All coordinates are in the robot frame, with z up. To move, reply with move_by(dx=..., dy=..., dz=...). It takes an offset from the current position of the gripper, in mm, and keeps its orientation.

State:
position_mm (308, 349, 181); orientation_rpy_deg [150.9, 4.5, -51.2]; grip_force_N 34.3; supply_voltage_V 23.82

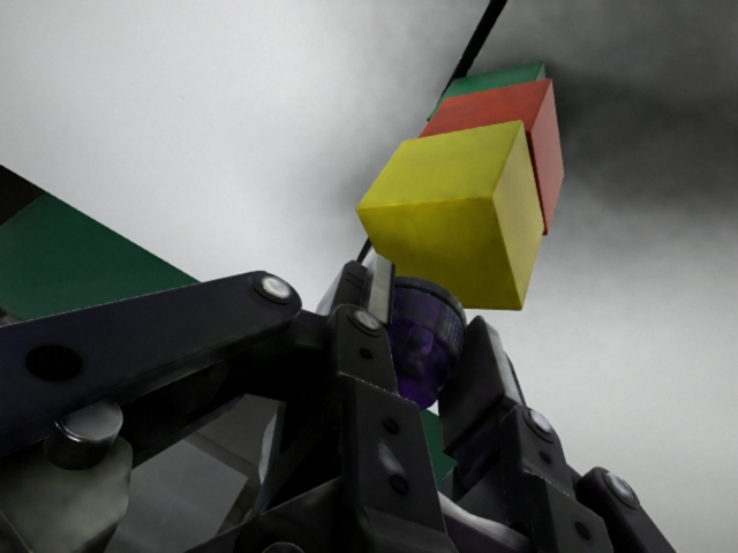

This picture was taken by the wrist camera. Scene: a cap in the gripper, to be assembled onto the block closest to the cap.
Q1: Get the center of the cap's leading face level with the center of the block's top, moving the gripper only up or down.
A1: move_by(dx=0, dy=0, dz=-31)

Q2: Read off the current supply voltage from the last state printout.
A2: 23.82 V
